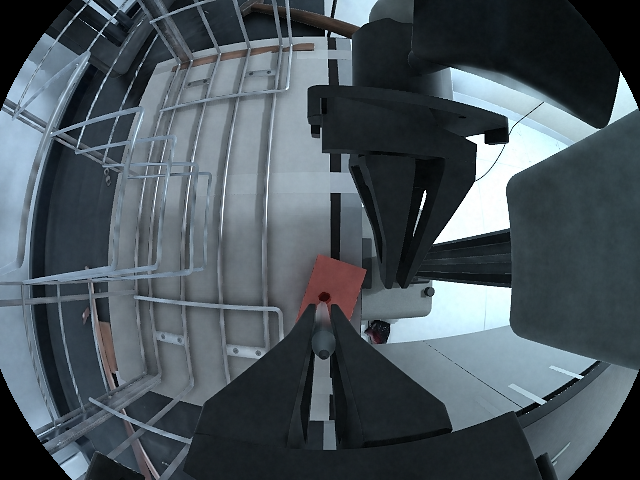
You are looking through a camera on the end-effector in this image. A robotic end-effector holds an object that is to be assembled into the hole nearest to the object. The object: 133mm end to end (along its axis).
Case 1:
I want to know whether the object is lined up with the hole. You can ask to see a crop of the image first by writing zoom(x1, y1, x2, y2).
zoom(270, 270, 370, 370)
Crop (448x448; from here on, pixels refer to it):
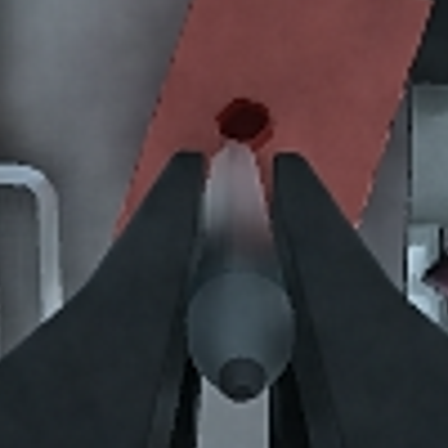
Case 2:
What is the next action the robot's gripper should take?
Tilt the object's rear end 4.1° toward the bottom of the picture, pivoting on its leading end. Shift the object 2.0 mm to the right and 6.2 mm toward the top of the picture. Then guide it straight in.
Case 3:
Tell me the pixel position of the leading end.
(234, 167)
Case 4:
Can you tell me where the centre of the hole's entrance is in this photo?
(243, 127)
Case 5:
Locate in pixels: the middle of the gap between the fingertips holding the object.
(237, 194)
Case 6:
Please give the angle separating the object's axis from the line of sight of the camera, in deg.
6.2
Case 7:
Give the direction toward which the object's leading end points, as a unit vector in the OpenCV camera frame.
[0.01, 0.17, 0.98]
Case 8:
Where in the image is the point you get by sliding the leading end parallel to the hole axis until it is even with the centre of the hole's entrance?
(233, 158)
